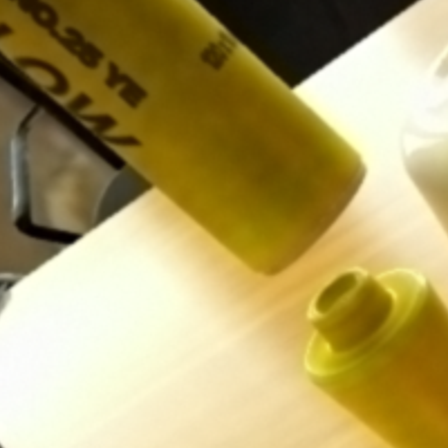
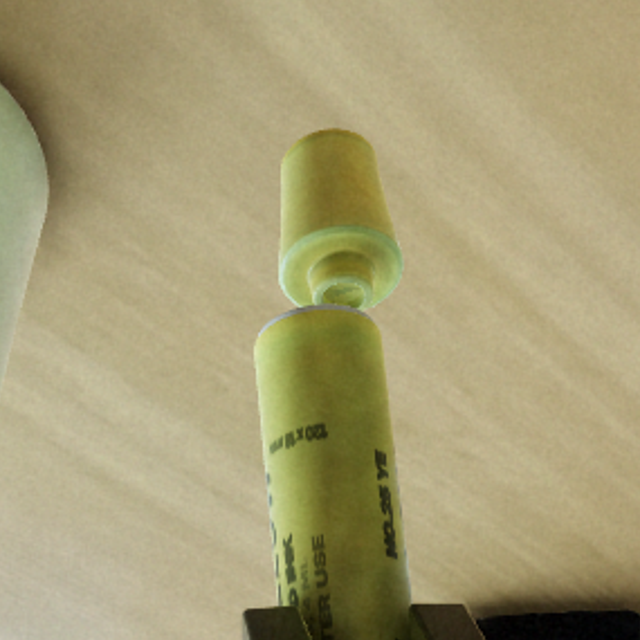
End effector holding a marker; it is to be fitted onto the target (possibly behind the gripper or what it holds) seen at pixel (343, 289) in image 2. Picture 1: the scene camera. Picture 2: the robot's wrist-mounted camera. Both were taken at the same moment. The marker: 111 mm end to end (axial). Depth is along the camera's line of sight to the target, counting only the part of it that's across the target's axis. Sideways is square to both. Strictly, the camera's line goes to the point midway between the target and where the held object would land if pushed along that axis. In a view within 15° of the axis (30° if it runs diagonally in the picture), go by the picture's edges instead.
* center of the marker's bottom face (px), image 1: [316, 221]
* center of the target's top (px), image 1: [345, 304]
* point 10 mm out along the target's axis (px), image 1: [289, 244]
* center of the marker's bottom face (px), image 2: [316, 336]
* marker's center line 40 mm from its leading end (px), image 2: [343, 593]
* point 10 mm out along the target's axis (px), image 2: [348, 338]
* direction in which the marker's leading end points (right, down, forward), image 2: [-0.01, -0.90, 0.44]
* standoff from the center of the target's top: 9.1 mm
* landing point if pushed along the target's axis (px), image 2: [312, 291]
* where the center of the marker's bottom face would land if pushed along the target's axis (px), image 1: [365, 276]
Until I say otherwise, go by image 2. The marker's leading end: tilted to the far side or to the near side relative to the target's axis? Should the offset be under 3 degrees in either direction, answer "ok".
near side
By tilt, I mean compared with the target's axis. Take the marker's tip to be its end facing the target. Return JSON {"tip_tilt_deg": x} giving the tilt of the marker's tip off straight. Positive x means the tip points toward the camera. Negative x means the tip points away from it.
{"tip_tilt_deg": 11}
